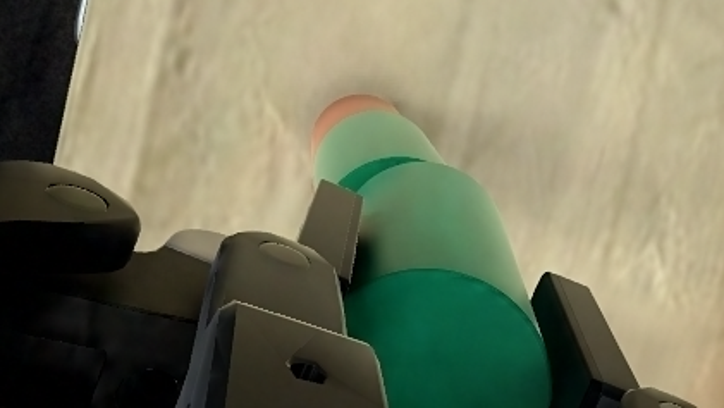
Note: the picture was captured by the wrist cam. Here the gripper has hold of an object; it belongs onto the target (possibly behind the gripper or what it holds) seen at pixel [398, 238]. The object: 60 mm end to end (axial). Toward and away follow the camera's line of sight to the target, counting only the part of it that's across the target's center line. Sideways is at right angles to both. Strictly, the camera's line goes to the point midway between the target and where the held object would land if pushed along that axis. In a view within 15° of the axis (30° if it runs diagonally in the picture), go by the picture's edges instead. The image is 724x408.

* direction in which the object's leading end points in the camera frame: [-0.02, -0.14, 0.99]
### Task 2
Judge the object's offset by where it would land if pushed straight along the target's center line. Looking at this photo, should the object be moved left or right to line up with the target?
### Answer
It should be moved left.
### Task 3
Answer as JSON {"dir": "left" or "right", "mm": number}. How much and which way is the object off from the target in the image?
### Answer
{"dir": "right", "mm": 4}
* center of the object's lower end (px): (421, 242)
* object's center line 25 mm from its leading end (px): (423, 290)
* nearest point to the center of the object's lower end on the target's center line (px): (399, 241)
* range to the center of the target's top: 17.1 cm
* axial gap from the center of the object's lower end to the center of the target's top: 0.002 m
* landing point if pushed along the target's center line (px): (420, 239)
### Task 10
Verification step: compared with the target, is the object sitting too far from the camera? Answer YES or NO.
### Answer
YES
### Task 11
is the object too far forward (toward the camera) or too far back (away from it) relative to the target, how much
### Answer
too far back, 2 mm
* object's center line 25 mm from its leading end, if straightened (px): (441, 288)
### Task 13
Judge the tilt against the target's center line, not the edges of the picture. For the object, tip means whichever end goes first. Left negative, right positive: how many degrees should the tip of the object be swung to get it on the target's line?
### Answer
-6°
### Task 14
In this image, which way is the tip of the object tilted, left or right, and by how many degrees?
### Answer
Right, 6 degrees
